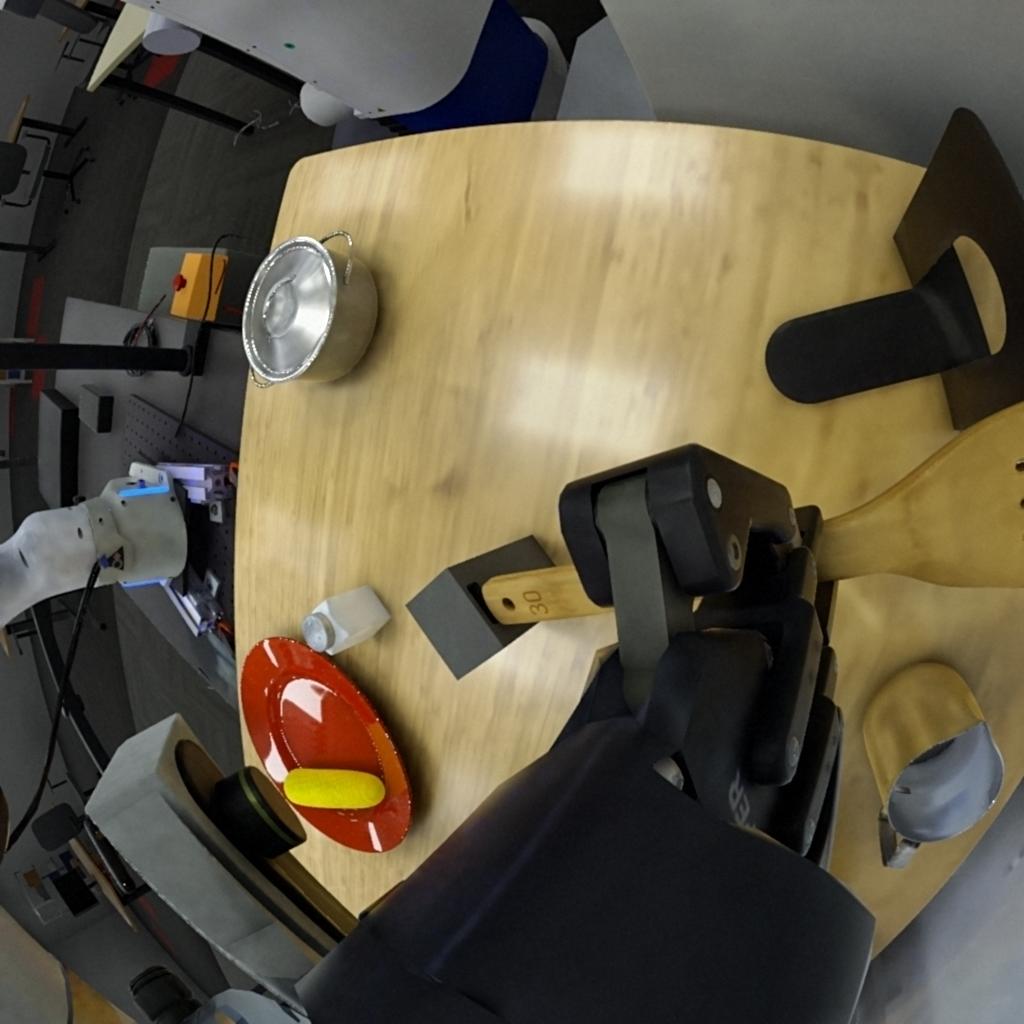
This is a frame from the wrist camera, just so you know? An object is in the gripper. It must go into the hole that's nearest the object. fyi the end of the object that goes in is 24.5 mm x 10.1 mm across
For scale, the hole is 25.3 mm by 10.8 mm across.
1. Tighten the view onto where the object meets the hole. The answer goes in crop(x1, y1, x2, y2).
crop(430, 480, 600, 650)
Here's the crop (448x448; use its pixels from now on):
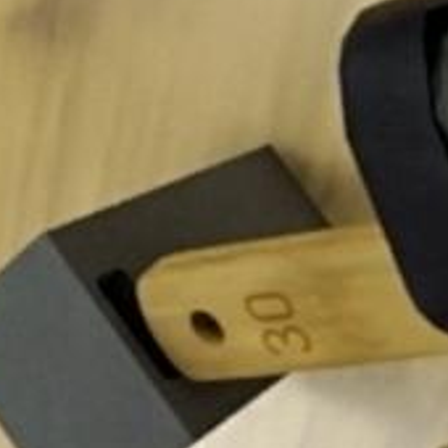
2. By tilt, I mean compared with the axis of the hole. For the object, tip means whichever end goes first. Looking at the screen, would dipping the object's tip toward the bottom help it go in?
Yes
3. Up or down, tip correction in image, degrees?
Down 20°
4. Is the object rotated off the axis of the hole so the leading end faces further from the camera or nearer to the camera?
Further
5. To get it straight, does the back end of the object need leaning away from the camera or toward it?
Away from the camera
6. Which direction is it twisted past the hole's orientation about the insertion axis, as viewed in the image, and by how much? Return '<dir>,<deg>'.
counterclockwise,11
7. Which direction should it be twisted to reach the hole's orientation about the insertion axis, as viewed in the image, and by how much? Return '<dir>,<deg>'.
clockwise,11
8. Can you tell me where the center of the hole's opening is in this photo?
(143, 323)
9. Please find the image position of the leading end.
(162, 321)
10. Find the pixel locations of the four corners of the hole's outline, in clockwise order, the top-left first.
(92, 279), (121, 265), (194, 367), (167, 384)
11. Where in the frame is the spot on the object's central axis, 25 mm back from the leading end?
(252, 309)
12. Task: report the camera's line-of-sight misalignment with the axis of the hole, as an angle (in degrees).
55 degrees
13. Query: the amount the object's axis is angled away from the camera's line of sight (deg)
42 degrees
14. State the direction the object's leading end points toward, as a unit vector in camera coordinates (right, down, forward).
[-0.69, 0.21, 0.69]
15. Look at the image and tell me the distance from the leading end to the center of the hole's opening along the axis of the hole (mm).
4 mm
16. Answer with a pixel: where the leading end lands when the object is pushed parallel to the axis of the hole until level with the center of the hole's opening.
(149, 331)
